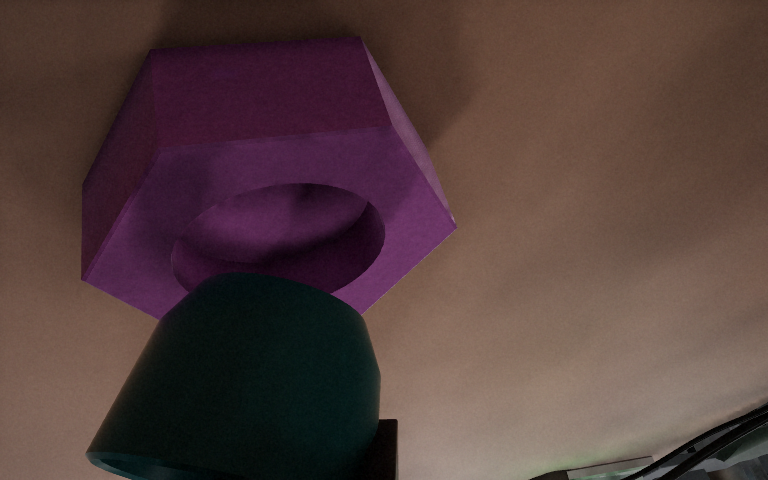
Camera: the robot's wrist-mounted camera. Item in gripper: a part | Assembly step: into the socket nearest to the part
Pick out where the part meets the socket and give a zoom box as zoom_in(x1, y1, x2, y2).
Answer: zoom_in(90, 20, 550, 480)
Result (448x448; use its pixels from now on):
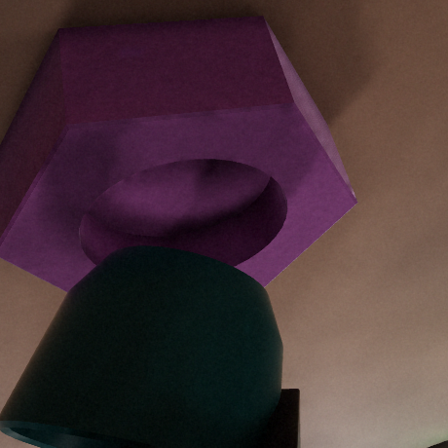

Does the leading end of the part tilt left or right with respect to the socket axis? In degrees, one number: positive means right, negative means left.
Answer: 25

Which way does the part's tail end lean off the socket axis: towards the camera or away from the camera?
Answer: Away

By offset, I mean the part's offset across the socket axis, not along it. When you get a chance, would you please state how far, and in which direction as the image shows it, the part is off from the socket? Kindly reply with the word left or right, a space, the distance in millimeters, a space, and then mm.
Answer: left 2.8 mm

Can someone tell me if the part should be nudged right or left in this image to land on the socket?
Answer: It should be nudged right.
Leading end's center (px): [187, 284]
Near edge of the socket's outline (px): [175, 161]
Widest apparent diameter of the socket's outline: 211 px
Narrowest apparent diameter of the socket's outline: 118 px
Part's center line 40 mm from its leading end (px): [143, 440]
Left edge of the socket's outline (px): [81, 248]
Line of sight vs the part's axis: 70°
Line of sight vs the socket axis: 56°
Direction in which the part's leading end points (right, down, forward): [0.19, -0.86, 0.47]
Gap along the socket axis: 18.2 mm
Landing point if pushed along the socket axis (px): [177, 228]
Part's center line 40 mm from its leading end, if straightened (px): [216, 434]
